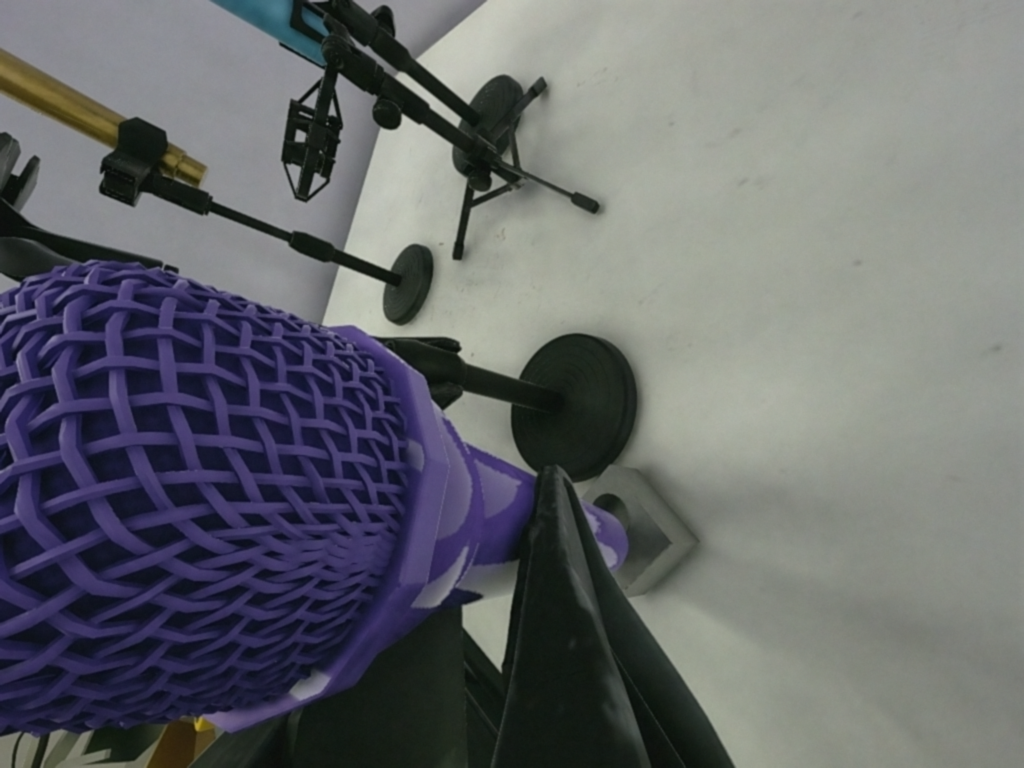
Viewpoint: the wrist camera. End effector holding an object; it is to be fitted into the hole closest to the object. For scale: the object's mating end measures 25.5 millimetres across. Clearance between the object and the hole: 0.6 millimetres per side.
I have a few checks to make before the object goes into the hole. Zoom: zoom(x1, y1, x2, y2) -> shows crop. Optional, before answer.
zoom(530, 460, 720, 650)
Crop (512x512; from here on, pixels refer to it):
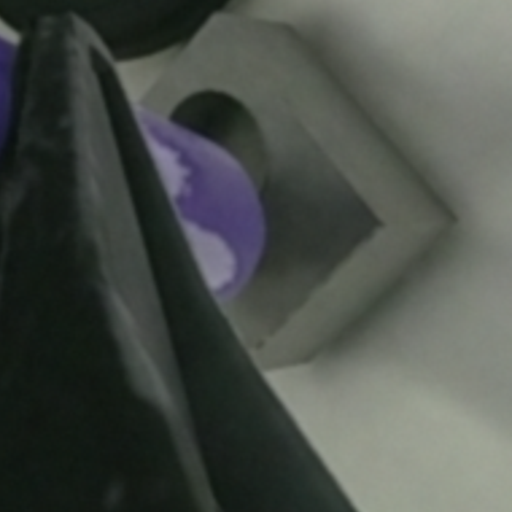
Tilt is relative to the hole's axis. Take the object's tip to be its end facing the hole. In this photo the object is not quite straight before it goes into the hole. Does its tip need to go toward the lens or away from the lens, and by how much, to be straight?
Toward the lens, 23.3°
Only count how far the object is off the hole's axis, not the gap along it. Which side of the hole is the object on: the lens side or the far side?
the lens side
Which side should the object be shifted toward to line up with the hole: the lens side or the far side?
the far side
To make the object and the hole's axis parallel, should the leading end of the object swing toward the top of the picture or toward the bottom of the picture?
Up
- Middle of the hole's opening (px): (211, 154)
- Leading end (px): (201, 224)
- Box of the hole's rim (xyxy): [160, 90, 266, 221]
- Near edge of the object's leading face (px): (266, 226)
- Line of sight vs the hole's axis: 34.9°
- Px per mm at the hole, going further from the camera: 3.9
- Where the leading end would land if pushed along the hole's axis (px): (236, 223)
